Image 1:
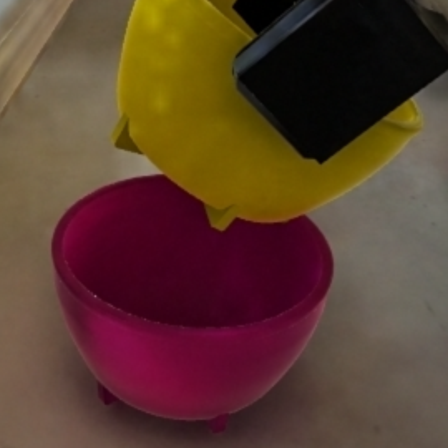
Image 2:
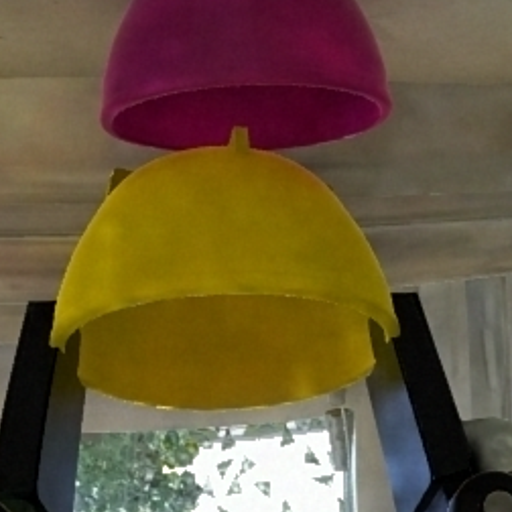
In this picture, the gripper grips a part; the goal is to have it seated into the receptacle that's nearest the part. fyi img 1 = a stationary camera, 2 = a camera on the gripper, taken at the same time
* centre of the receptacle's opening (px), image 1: x=191, y=242
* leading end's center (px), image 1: x=195, y=166
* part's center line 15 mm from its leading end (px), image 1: x=236, y=109
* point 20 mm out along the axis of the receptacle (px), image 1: x=199, y=158
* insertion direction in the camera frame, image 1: [-0.03, 0.85, 0.52]
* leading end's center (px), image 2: x=219, y=199
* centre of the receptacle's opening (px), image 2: x=246, y=125
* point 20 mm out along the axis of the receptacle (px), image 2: x=251, y=224
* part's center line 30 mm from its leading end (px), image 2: x=225, y=341
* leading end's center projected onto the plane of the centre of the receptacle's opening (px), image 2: x=216, y=126
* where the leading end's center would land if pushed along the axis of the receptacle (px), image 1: x=190, y=225

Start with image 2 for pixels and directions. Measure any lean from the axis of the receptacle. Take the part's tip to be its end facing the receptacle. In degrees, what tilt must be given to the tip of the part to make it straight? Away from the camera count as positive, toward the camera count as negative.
-29°

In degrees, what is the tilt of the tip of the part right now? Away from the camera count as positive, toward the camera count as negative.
+29°

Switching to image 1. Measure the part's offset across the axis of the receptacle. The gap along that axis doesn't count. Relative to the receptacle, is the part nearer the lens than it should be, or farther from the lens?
Farther

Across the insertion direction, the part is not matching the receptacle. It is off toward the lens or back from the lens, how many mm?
Back from the lens, 6.1 mm.
